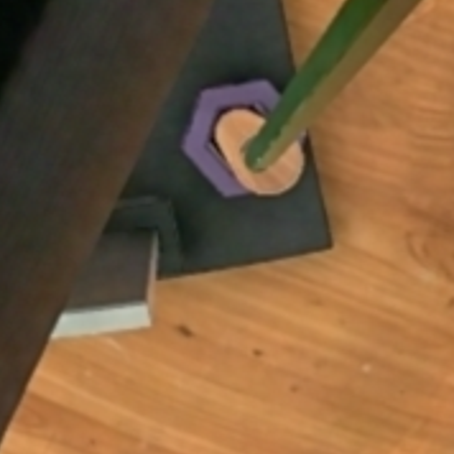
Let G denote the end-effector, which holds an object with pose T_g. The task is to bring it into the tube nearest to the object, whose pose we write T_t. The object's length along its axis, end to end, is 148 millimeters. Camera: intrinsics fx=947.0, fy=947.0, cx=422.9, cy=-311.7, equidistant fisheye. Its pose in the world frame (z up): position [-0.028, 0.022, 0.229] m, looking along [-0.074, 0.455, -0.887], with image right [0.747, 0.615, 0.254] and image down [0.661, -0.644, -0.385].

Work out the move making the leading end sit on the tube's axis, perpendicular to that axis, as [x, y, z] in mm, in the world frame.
[1.9, 1.6, 0.0]
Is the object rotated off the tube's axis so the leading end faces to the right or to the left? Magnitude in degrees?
left, 2°
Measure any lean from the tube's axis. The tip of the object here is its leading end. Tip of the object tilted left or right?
Left
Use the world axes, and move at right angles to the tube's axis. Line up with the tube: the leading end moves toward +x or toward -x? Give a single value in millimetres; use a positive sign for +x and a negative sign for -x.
1.9
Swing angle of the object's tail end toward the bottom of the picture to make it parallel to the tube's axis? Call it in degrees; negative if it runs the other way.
14
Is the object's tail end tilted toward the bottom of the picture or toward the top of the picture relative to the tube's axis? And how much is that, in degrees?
up, 14°
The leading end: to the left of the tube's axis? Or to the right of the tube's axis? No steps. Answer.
left
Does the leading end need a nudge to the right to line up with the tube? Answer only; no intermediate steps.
yes
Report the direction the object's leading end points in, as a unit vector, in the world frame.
[0.13, -0.20, -0.97]
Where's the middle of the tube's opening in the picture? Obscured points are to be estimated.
(267, 160)
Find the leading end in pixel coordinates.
(255, 162)
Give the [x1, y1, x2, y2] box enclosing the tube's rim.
[237, 131, 297, 188]
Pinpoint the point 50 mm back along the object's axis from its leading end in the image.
(300, 105)
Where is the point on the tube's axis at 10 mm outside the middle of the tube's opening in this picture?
(273, 165)
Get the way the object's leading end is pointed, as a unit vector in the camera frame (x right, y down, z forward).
[-0.27, 0.59, 0.76]
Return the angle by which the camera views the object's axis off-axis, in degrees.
11°
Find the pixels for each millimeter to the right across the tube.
5.6
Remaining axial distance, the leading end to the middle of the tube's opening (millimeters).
Unclear when looking along the axis: roughly 0 to 9 mm. A look from the side would settle it.
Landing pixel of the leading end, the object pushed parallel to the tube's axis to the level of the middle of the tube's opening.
(253, 160)
